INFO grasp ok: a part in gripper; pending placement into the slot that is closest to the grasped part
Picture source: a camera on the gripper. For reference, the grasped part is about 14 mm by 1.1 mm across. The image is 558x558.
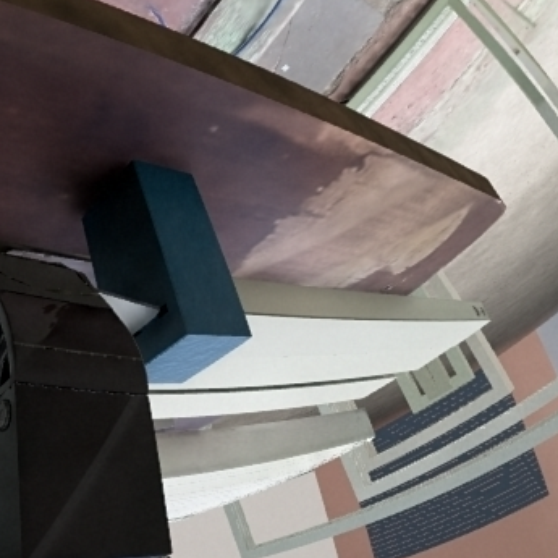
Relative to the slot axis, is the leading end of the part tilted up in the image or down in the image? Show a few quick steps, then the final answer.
Leading end at [146, 322]
10 mm back along its center line: [113, 313]
If it were straight, that would be at [115, 320]
The difference has a component of 6.5 px up in the image
At about 3.92 px/mm, that's 6.5 / 3.92 = 1.7 mm
Its back end leans asin(1.7 / 10) = 10° that way, so its leading end points down in the image
=> down
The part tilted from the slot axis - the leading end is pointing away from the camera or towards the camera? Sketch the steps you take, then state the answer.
Leading end at [146, 322]
10 mm back along its center line: [113, 313]
If it were straight, that would be at [115, 320]
The difference has a component of 3.4 px away from the camera
At about 2.29 px/mm, that's 3.4 / 2.29 = 1.5 mm
Its back end leans asin(1.5 / 10) = 9° that way, so its leading end points towards the camera
=> towards
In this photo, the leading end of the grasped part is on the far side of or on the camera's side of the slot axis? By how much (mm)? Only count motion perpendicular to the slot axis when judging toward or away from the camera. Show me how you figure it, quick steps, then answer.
Leading end at [146, 322], slot at [149, 321]
Gap along the axis ≈ 2.4 mm
Pushed straight in, it lands at [153, 323]
Its miss has a component of 3.9 px towards the camera
Scale that way ≈ 2.37 px/mm
Offset = 3.9 / 2.37 = 1.6 mm
=> 1.6 mm to the camera's side
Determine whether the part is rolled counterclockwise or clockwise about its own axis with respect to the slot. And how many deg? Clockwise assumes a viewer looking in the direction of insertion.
1 degree counterclockwise
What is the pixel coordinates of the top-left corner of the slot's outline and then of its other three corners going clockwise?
[132, 330], [165, 303], [168, 311], [133, 338]
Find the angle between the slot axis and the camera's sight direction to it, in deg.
51
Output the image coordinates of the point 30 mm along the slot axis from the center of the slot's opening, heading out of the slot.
[51, 312]
